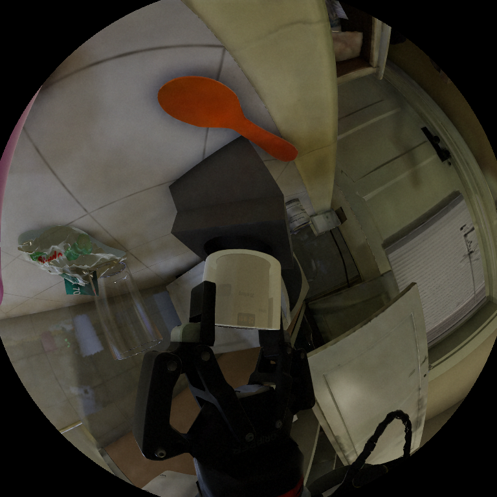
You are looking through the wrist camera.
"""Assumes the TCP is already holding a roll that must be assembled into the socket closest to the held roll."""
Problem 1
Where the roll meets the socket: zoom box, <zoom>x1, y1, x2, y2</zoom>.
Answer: <zoom>100, 170, 300, 370</zoom>
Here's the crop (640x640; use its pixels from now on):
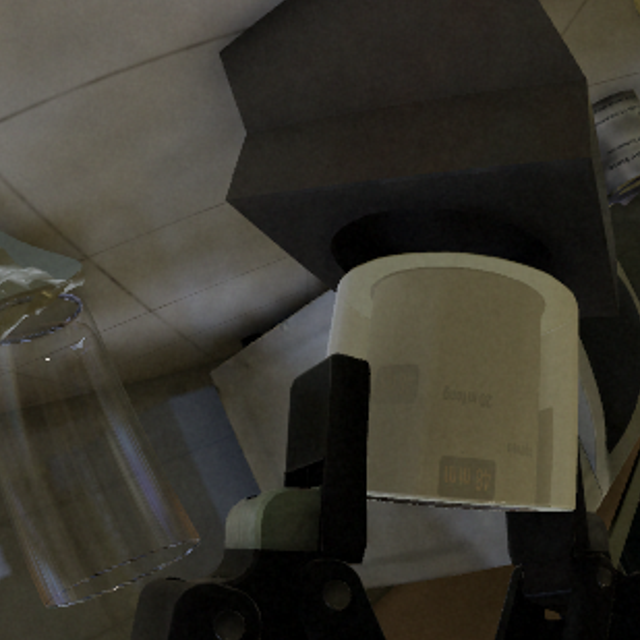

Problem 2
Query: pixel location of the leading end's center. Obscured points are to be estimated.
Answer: [457, 304]

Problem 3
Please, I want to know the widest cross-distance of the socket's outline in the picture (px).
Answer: 226 px

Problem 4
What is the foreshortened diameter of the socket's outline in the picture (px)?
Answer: 96 px

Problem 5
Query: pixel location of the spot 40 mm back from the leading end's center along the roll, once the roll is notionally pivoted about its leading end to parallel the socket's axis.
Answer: [443, 469]

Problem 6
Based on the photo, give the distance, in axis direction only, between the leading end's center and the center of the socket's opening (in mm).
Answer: 13 mm

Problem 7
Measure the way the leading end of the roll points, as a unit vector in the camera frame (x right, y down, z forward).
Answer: [0.06, -0.89, 0.45]

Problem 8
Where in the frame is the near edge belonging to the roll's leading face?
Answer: [465, 250]

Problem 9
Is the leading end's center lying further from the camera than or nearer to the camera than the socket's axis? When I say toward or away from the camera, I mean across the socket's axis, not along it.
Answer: nearer

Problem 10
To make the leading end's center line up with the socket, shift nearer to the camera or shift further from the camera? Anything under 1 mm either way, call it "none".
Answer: further

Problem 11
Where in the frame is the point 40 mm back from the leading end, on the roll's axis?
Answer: [444, 469]

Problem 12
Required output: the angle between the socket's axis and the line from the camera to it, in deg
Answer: 66°

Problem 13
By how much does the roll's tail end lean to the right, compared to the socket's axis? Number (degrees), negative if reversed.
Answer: 0

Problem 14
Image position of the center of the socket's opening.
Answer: [442, 265]

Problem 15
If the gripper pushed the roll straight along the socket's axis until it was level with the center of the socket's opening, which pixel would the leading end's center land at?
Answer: [462, 254]

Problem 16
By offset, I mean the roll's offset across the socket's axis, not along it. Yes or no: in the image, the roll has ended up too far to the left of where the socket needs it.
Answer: No
